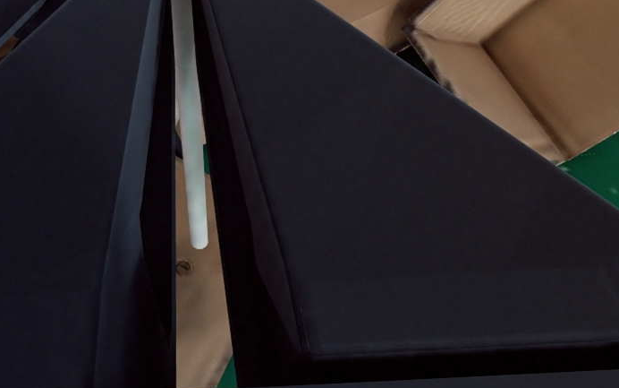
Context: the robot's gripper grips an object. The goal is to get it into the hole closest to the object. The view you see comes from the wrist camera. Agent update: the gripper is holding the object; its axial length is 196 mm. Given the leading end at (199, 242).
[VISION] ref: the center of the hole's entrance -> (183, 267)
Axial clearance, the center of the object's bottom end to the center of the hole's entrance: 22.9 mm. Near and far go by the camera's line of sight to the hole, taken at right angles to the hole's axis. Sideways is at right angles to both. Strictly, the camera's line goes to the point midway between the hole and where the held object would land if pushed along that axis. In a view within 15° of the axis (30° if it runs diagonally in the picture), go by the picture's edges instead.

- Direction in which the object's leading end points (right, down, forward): [0.08, 0.61, 0.79]
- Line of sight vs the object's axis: 29°
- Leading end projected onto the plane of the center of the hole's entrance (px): (182, 274)
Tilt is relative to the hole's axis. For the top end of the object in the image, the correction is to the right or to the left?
right
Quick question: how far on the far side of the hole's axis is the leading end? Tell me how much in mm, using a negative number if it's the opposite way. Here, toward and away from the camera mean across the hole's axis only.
-2.3
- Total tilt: 16°
